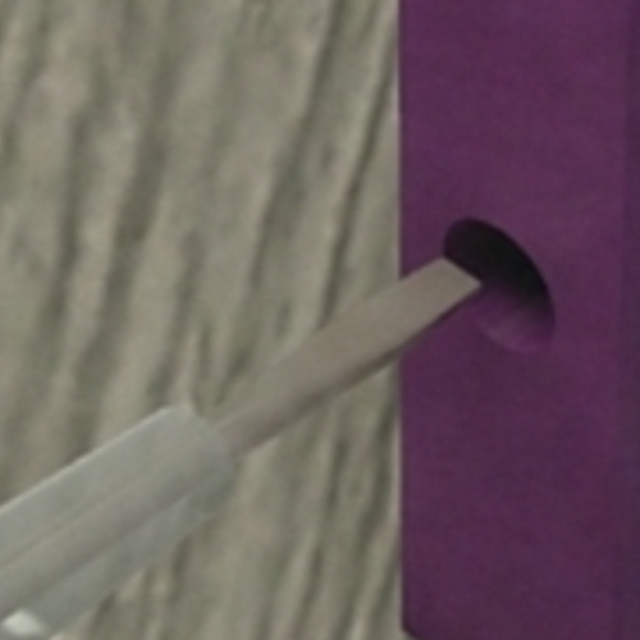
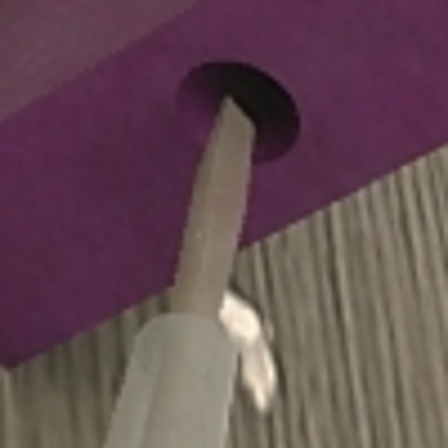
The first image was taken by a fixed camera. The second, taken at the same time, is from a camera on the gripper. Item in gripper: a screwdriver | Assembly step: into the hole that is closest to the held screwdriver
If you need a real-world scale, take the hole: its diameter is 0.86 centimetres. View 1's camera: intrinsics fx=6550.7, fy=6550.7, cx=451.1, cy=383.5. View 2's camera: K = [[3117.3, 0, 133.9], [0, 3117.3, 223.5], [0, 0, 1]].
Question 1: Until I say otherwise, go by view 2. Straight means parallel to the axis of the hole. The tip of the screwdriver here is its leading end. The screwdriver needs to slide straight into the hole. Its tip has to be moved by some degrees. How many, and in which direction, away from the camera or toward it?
5.0 degrees, toward the camera.
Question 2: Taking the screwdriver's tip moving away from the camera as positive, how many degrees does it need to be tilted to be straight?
-5.0°
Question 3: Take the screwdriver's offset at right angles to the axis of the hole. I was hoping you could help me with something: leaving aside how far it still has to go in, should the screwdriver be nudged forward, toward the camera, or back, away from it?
back
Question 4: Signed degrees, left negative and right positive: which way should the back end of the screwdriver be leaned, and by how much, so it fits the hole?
-8.8°
